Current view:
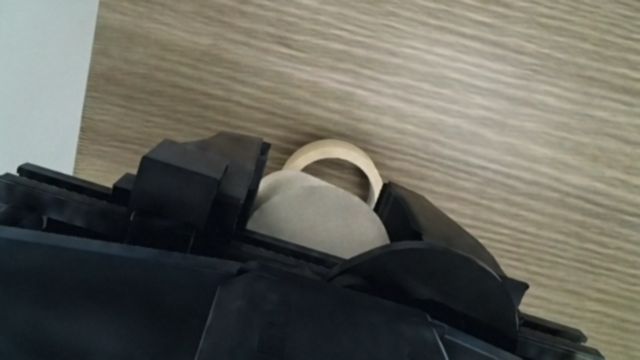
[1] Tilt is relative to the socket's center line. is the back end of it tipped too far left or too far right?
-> right
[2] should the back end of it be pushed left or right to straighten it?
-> left
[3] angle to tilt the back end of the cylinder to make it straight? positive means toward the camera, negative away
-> -13°
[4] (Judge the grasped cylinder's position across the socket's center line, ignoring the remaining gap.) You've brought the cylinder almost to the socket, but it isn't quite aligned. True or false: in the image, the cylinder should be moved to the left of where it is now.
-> False
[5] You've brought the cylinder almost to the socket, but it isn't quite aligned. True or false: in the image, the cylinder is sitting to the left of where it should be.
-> True
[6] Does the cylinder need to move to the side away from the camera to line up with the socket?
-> Yes
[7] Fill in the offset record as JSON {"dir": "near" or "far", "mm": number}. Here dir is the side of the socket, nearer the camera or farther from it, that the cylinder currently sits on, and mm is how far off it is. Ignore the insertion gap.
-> {"dir": "near", "mm": 3}
